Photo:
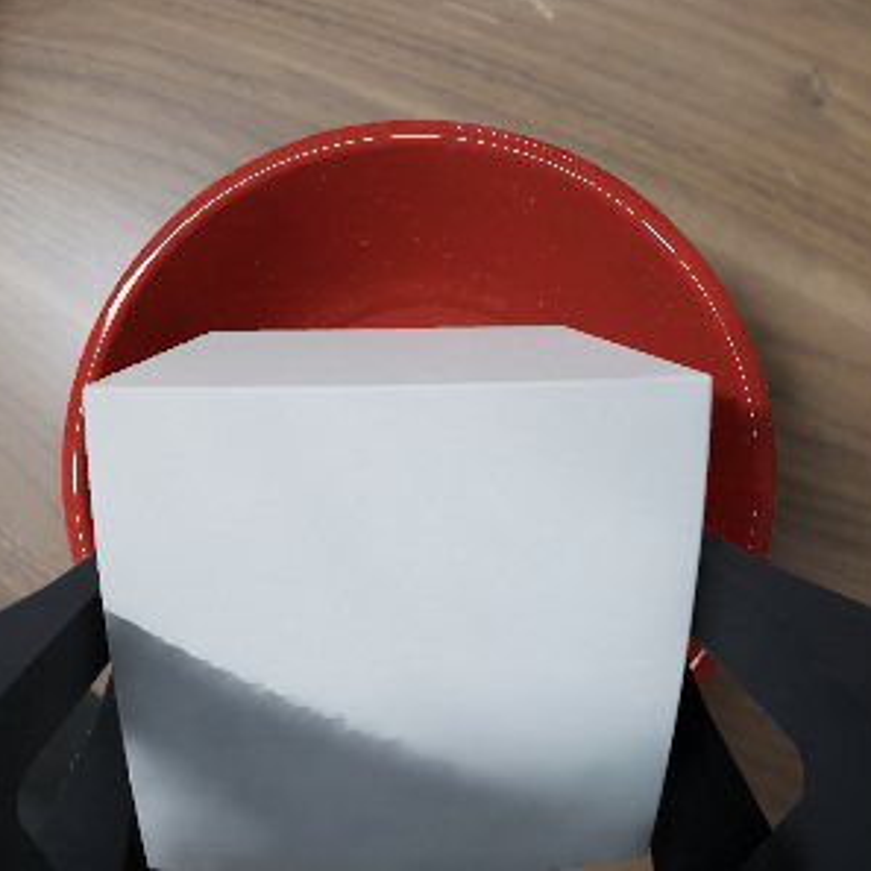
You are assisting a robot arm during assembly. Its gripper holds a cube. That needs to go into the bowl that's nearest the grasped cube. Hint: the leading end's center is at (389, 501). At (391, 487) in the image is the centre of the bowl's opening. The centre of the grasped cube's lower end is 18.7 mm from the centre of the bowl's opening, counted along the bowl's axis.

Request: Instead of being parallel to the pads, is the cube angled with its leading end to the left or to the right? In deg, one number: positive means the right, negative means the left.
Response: -0.1
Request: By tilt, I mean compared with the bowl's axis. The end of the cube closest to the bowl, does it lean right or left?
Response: It leans left.
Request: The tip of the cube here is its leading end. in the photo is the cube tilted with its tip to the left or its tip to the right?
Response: left
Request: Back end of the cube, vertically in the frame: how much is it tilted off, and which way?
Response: 12.7°, down
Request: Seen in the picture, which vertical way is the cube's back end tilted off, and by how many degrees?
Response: Down, 12.7°
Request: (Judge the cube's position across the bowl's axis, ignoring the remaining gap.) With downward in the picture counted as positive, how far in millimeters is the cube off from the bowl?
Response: +1.3 mm
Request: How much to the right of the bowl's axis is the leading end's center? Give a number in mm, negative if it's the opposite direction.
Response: 3.0
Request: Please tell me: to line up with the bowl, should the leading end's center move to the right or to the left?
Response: left
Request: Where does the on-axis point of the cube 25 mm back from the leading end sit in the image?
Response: (393, 548)
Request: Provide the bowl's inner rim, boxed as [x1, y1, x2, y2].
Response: [86, 153, 745, 807]
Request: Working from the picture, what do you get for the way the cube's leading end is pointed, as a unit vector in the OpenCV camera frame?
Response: [0.03, -0.06, 1.00]
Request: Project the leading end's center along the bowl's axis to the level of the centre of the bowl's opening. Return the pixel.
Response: (405, 493)
